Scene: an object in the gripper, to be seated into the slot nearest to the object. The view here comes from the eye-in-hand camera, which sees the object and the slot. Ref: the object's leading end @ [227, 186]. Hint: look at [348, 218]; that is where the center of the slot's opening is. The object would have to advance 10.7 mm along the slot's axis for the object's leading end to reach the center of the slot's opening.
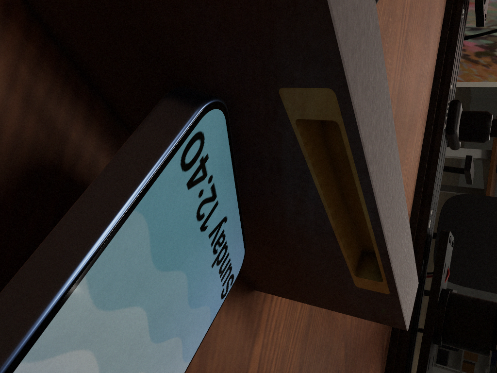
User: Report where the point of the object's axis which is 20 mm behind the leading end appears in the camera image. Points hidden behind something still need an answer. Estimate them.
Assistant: [185, 251]

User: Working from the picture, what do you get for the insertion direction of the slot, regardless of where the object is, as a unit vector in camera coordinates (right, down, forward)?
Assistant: [0.38, -0.80, 0.47]

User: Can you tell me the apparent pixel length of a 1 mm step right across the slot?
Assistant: 3.7

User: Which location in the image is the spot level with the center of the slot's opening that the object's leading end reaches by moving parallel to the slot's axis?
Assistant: [243, 153]

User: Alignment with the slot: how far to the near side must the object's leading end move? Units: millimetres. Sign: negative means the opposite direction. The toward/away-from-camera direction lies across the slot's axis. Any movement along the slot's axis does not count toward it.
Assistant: -10.9

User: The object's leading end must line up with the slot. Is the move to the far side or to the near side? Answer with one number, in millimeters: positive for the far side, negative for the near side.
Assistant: +10.9

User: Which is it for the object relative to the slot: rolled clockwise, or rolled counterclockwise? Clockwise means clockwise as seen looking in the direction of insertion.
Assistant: Clockwise

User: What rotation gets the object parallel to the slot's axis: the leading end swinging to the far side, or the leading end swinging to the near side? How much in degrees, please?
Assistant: Near side, 1°

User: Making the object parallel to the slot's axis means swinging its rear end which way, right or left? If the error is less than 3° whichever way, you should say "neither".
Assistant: Right

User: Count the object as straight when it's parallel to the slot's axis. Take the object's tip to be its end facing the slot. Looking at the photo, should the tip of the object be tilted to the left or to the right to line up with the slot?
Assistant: To the left.

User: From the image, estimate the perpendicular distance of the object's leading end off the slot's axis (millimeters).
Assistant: 34.3 mm
